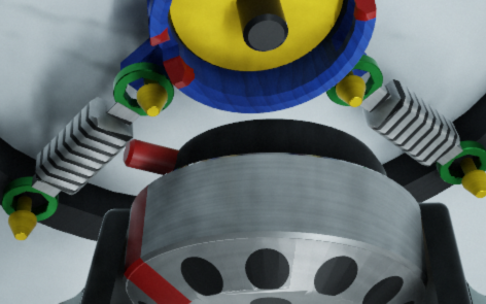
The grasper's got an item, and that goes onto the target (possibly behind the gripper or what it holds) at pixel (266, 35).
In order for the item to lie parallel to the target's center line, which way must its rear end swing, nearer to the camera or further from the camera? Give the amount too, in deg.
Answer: nearer, 14°

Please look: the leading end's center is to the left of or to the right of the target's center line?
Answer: left

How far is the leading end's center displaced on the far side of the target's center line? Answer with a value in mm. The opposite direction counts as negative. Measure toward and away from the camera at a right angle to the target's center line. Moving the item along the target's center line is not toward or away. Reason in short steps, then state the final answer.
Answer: Leading end at (275, 172), target at (266, 35)
Gap along the axis ≈ 40.6 mm
Pushed straight on, it lands at (251, 63)
Its miss has a component of 23.7 px further from the camera
Scale that way ≈ 3.01 px/mm
Offset = 23.7 / 3.01 = 7.9 mm
Answer: 7.9
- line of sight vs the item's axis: 62°
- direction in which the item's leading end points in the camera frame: [0.03, -0.83, 0.55]
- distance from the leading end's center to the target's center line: 9.7 mm
